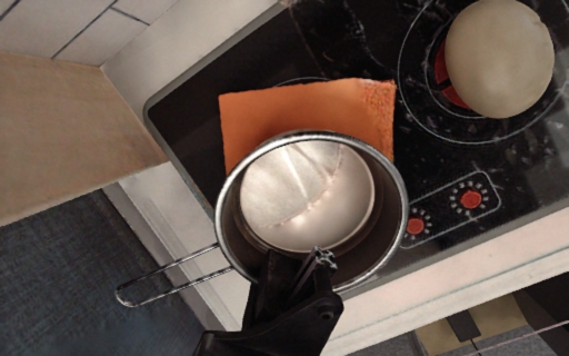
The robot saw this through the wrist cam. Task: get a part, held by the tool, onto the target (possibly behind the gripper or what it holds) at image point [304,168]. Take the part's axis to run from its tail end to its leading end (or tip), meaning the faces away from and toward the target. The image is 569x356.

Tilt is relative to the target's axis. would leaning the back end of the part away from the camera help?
no

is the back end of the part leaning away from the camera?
yes

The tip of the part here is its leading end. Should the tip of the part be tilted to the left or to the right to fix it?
The tip should be tilted to the right.

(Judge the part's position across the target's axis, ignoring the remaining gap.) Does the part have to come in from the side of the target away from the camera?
Yes

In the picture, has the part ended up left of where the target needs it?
No
